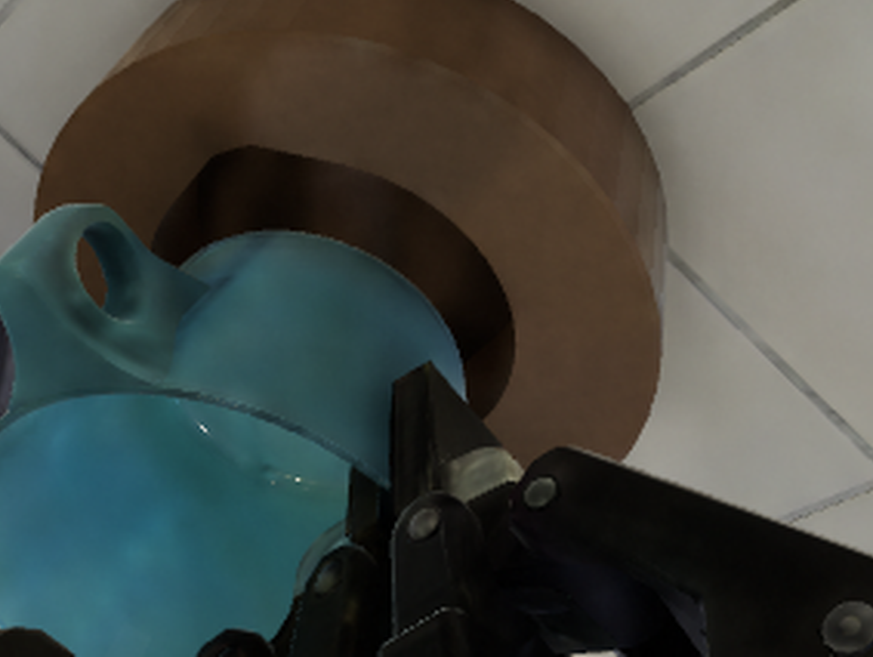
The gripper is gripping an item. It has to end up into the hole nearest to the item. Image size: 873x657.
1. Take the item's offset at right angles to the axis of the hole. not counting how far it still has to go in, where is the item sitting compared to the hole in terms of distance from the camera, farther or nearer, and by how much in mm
farther, 8.0 mm
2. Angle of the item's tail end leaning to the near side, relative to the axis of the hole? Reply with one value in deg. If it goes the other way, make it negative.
+1
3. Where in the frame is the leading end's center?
(310, 352)
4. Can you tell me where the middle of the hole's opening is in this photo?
(323, 318)
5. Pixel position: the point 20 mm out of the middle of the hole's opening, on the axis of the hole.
(296, 382)
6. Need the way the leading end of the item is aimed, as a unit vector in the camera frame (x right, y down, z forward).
[0.29, -0.46, 0.84]
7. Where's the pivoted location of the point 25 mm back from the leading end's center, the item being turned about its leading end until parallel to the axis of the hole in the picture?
(274, 436)
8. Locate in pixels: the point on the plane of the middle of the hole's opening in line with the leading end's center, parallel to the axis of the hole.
(314, 343)
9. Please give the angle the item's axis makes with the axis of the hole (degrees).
1
